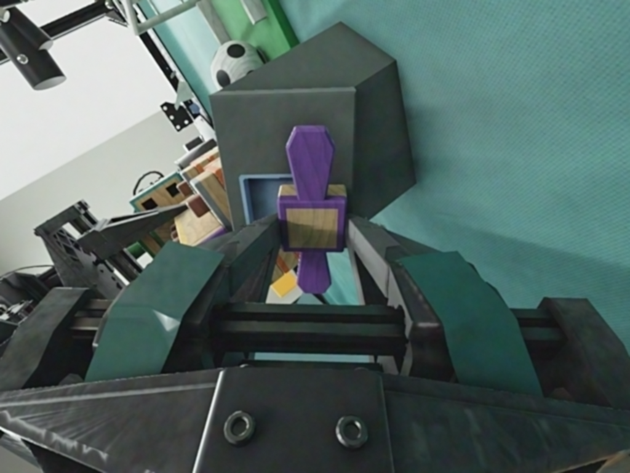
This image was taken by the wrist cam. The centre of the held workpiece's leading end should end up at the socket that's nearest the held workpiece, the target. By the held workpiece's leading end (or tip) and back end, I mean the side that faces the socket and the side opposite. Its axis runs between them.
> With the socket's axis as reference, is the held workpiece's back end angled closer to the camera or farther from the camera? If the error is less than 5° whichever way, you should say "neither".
Farther

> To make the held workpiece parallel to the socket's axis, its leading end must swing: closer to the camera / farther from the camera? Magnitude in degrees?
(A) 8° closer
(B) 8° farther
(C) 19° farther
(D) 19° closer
B
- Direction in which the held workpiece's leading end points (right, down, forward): [0.03, -0.63, 0.77]
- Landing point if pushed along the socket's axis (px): (313, 206)

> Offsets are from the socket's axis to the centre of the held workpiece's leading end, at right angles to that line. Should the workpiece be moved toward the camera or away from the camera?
away from the camera

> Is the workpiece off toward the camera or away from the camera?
toward the camera

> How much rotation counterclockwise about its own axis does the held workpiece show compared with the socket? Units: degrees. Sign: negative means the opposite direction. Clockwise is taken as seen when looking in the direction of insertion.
-1
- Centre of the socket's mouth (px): (279, 208)
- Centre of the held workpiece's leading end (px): (313, 210)
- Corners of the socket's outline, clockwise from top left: (242, 178), (310, 177), (312, 235), (251, 236)
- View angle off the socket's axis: 27°
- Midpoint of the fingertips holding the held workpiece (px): (314, 212)
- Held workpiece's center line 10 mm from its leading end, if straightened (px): (312, 219)
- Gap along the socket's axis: 0.0044 m
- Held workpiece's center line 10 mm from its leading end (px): (312, 222)
